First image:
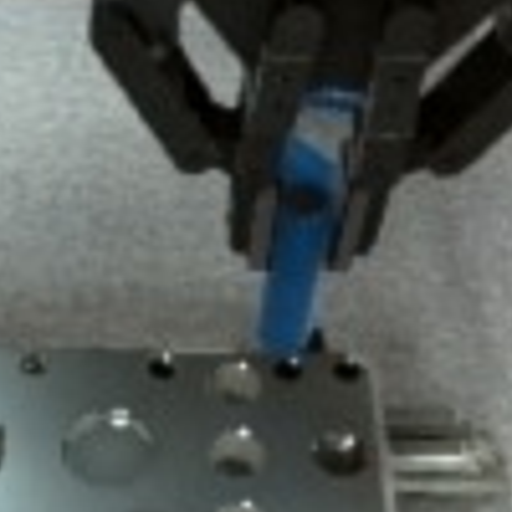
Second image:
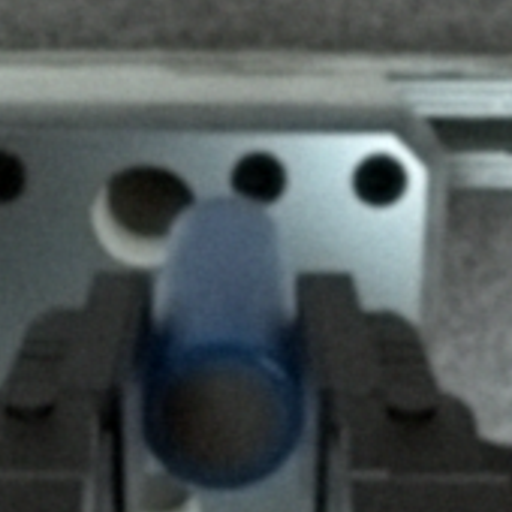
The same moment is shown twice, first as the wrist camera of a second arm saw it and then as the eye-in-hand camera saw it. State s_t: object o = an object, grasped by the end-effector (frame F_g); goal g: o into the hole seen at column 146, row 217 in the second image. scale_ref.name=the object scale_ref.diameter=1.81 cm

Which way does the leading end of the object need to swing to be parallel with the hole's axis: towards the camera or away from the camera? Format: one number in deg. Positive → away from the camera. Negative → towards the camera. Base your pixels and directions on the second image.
-1

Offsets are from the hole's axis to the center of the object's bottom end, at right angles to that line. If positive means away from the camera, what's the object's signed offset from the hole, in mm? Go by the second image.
-4.1 mm

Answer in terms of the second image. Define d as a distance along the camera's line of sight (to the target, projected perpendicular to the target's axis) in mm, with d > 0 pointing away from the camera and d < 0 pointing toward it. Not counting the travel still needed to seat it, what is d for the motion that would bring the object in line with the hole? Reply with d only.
4.1
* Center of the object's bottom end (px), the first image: (281, 334)
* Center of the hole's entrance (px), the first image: (233, 385)
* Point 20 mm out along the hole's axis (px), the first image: (238, 350)
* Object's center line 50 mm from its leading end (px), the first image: (299, 231)
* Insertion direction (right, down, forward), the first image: [0.04, 0.58, 0.81]
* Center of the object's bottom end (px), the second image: (225, 250)
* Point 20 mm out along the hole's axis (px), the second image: (138, 252)
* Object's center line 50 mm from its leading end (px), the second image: (222, 373)
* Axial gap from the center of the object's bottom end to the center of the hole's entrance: 26.0 mm
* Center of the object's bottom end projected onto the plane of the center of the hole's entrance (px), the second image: (226, 204)
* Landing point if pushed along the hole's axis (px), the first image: (272, 380)

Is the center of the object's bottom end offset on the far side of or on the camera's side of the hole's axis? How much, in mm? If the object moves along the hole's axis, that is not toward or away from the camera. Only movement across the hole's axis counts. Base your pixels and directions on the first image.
Far side, 4.8 mm

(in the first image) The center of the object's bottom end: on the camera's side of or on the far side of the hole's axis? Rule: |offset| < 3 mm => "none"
Far side
